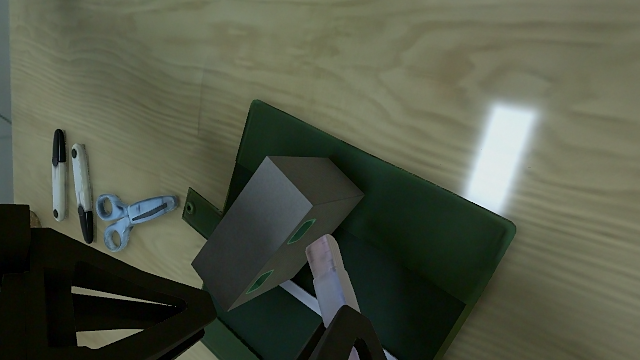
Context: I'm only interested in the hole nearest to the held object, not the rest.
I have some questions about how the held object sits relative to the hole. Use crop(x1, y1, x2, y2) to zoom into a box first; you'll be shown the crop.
crop(250, 190, 380, 320)
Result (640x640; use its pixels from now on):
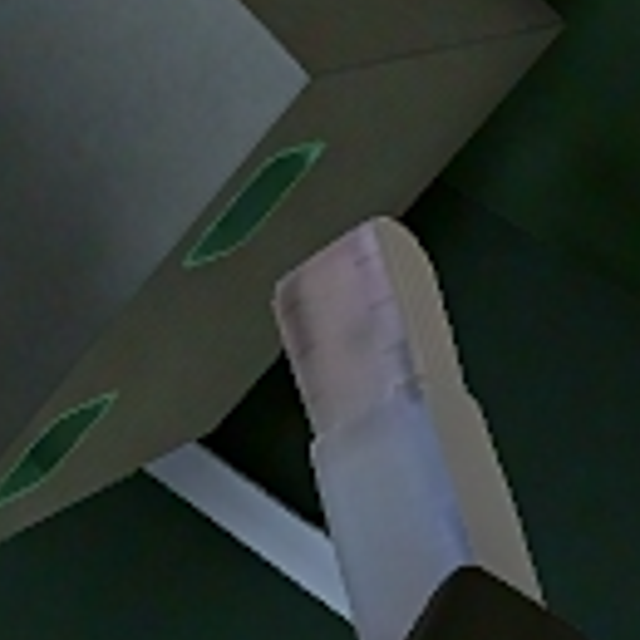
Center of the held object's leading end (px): (343, 253)
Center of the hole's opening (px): (254, 203)
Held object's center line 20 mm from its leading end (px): (394, 425)
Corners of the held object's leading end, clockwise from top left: (265, 275), (370, 204), (420, 231), (317, 299)
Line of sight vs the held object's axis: 58 degrees
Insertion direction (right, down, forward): [-0.66, -0.68, 0.32]
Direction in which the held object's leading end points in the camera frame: [-0.24, -0.71, 0.66]
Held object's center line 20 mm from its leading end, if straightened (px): (475, 401)
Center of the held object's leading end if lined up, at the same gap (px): (317, 274)
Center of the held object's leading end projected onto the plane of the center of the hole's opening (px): (280, 183)

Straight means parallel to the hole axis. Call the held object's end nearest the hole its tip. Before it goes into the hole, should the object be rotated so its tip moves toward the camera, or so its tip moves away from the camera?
It should be rotated so its tip moves toward the camera.

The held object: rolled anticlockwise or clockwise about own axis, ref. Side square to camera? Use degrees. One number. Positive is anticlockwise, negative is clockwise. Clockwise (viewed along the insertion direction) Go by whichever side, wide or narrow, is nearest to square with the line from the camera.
30

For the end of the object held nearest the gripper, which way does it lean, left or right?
left

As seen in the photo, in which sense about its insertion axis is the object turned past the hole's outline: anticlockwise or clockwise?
clockwise

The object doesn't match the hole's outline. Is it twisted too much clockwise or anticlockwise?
clockwise

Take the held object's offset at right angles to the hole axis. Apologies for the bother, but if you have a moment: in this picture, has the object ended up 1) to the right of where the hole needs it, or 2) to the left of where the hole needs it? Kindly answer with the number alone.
1

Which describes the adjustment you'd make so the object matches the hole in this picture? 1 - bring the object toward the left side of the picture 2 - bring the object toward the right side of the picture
1
